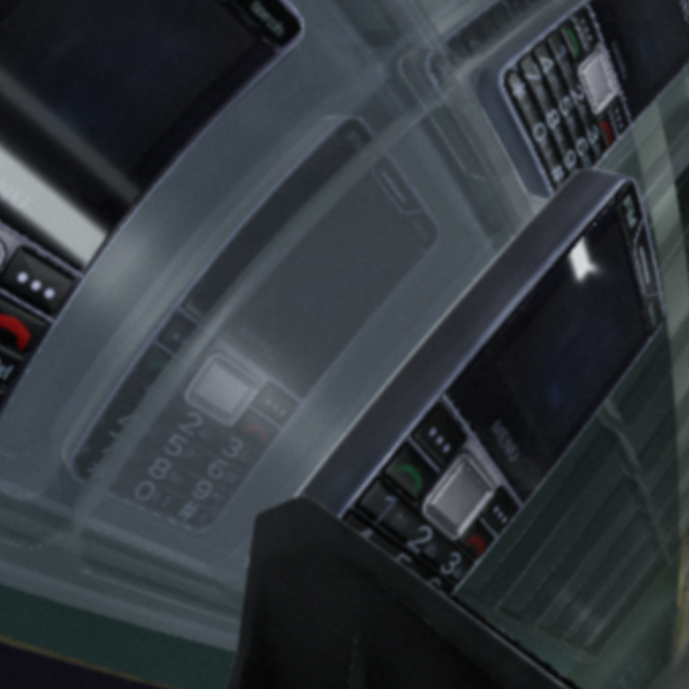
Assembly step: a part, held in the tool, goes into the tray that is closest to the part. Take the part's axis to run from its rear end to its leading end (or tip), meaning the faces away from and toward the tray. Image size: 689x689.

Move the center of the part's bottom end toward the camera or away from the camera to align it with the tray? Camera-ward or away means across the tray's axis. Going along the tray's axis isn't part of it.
Toward

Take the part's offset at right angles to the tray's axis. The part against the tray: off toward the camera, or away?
away

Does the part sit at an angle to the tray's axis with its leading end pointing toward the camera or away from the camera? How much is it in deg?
0 deg

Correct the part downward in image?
Yes

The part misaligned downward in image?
No

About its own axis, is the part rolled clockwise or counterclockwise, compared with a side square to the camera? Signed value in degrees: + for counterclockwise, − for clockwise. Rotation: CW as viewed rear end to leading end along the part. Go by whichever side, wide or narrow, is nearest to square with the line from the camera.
-18

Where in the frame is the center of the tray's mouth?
(353, 391)

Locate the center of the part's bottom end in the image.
(468, 400)

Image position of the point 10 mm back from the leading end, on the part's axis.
(501, 418)

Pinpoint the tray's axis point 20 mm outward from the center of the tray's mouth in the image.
(403, 423)

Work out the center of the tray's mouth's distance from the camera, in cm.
14.9 cm

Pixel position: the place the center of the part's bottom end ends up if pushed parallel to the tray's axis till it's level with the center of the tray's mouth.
(386, 355)
